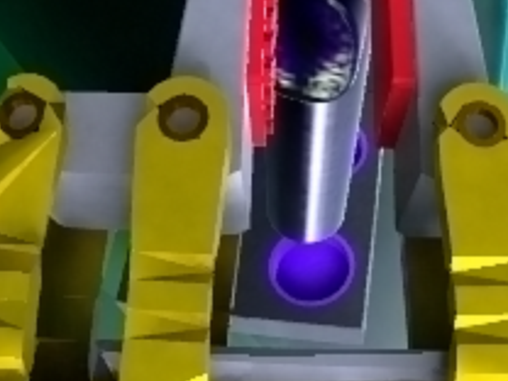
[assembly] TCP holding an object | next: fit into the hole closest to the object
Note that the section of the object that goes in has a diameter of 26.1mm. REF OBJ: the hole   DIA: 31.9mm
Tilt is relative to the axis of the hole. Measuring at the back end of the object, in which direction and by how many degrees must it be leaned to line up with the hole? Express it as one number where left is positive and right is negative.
+6°
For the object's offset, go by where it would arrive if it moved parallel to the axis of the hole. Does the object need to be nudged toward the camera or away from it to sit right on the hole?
Away from it
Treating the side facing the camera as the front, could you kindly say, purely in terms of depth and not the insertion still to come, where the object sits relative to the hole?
In front of it
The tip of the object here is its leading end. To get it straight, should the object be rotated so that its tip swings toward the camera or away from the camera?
Toward the camera
